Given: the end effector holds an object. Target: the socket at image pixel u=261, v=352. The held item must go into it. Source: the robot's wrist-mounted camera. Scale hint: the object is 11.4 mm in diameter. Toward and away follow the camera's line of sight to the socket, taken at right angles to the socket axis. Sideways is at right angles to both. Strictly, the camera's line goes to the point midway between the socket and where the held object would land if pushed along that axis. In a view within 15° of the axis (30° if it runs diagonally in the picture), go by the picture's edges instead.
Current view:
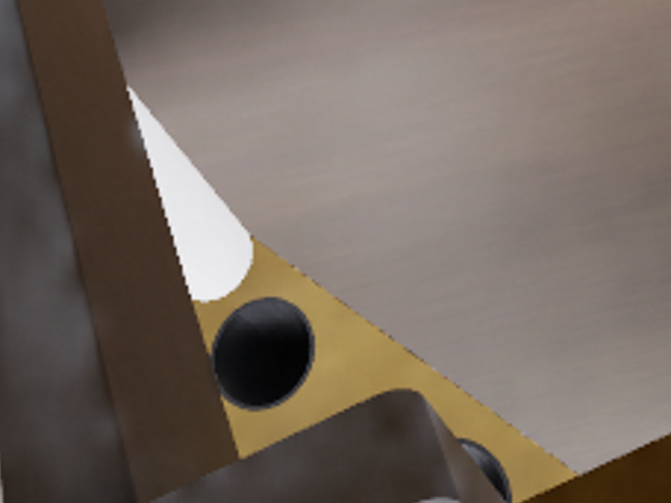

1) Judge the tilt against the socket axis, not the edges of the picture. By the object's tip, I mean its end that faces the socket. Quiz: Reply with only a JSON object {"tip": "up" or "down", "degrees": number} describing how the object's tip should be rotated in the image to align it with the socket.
{"tip": "up", "degrees": 4}

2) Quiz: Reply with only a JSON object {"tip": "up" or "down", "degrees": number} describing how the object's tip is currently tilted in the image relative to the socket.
{"tip": "down", "degrees": 4}

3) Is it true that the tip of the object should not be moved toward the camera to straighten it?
Yes

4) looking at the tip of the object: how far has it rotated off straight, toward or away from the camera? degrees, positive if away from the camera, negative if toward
-7°

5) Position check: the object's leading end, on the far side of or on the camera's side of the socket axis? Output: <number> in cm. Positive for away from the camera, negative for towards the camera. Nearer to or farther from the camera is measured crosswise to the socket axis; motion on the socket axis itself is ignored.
1.0

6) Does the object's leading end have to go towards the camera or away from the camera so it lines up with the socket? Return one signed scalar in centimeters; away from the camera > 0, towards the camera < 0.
-1.0
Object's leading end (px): (214, 263)
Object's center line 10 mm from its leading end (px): (180, 222)
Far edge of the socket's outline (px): (228, 322)
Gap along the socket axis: 0.6 cm
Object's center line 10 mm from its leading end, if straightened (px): (181, 232)
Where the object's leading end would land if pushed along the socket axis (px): (233, 280)
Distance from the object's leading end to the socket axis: 1.1 cm
